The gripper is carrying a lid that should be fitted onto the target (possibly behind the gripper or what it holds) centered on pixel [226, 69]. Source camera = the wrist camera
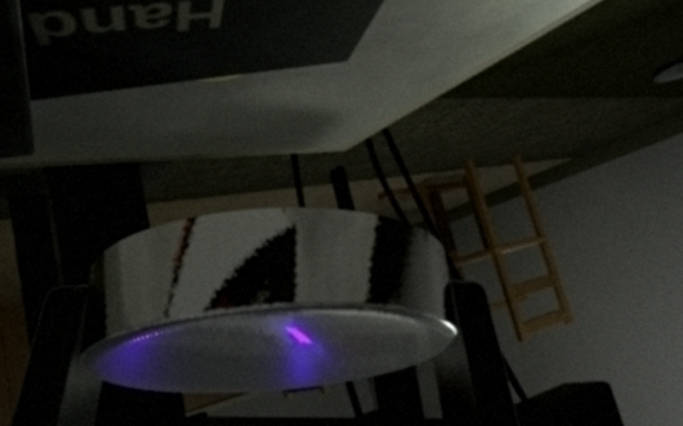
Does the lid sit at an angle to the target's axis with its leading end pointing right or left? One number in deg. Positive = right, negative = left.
11

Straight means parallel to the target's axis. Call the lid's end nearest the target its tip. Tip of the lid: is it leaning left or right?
Right.

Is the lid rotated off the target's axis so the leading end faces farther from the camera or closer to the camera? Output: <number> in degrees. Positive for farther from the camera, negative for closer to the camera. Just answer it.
14

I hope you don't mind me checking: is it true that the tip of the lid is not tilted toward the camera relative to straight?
Yes

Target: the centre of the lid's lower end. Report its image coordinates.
(275, 277)

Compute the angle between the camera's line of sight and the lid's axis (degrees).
72 degrees

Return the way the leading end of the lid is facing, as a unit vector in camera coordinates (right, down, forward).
[-0.10, -0.87, 0.47]

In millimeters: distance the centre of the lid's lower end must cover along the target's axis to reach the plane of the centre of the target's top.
42.8 mm

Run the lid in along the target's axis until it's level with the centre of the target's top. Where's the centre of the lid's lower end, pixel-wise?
(227, 67)
